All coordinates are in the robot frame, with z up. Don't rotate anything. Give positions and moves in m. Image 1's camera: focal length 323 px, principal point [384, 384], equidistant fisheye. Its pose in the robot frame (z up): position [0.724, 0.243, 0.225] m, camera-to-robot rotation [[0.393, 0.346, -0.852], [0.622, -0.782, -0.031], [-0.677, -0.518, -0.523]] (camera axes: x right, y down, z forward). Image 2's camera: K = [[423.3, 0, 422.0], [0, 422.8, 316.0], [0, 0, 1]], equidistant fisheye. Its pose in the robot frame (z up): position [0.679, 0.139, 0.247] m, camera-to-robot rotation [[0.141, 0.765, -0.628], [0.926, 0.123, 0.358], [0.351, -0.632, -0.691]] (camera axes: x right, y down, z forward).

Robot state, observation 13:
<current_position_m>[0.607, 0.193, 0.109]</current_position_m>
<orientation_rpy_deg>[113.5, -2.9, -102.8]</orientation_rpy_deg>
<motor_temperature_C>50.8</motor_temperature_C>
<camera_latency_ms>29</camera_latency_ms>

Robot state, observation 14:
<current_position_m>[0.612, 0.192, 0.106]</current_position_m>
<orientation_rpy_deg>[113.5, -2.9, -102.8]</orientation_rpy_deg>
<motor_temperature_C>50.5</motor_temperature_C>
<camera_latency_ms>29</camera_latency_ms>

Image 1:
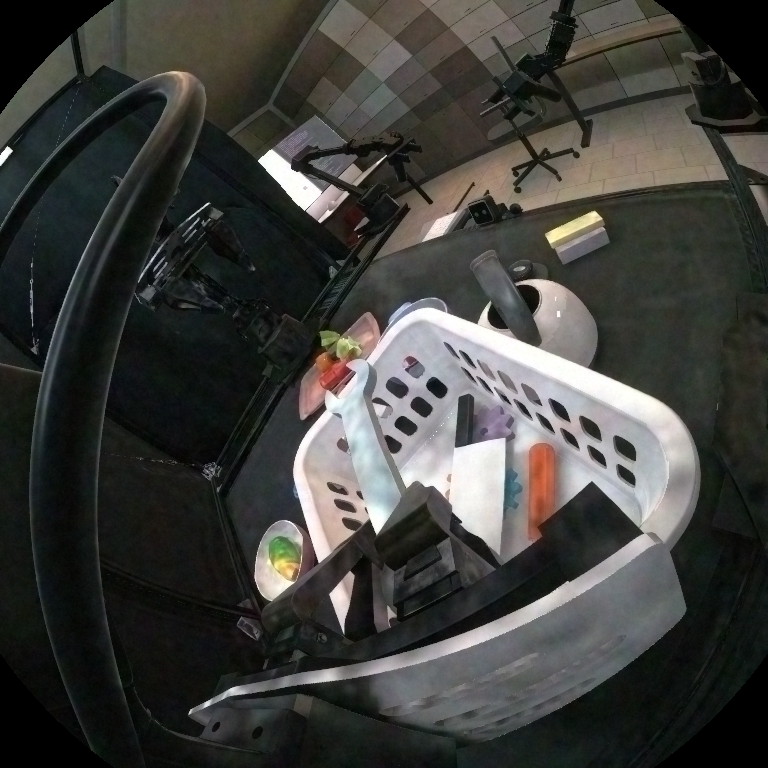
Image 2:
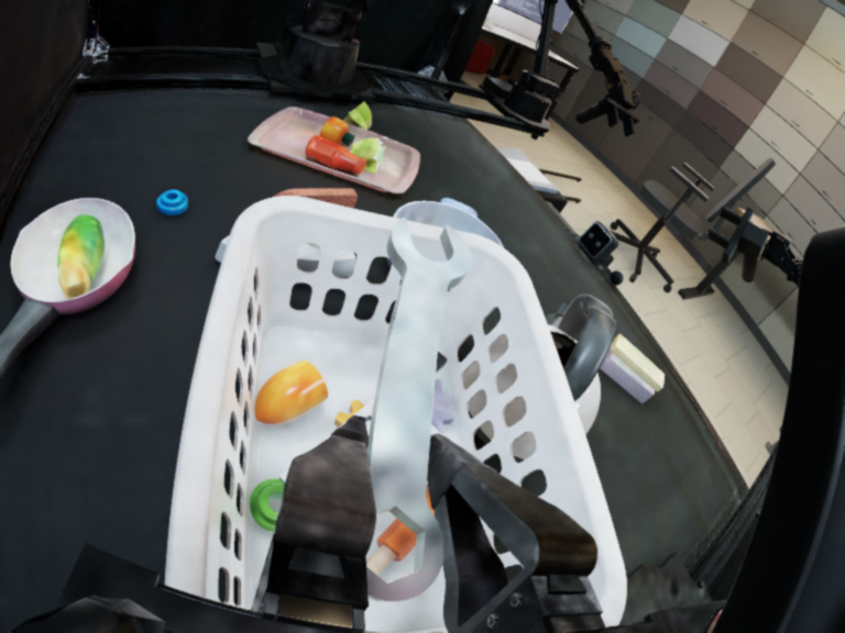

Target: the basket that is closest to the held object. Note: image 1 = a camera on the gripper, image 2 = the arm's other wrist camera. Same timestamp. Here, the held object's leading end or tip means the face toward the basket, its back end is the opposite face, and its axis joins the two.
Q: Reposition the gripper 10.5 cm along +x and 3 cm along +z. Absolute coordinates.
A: [0.717, 0.192, 0.136]
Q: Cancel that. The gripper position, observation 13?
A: [0.607, 0.193, 0.109]
